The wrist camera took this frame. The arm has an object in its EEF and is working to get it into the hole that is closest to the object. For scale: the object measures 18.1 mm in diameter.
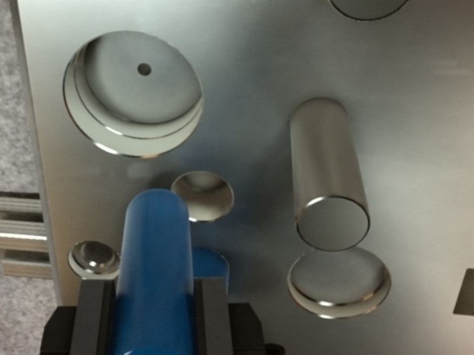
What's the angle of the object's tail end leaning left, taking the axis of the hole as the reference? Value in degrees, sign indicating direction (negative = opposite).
-7
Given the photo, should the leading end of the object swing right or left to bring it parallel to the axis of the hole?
right
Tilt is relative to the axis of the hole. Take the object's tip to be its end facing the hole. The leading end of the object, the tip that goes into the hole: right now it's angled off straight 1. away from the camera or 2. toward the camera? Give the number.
1
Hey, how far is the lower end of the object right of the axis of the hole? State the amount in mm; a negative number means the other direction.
-11.5
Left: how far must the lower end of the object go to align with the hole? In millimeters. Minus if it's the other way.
-11.5
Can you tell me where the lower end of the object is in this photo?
(157, 215)
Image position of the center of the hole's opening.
(201, 197)
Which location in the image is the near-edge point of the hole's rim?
(207, 172)
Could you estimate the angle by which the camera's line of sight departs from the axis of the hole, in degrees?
37
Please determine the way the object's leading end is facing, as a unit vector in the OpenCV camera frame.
[-0.02, -0.39, 0.92]
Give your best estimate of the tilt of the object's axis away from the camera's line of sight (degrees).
31
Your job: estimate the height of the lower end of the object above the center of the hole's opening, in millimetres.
10.5
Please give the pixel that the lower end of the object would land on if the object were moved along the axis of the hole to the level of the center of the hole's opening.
(163, 193)
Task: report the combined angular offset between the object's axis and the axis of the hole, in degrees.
12
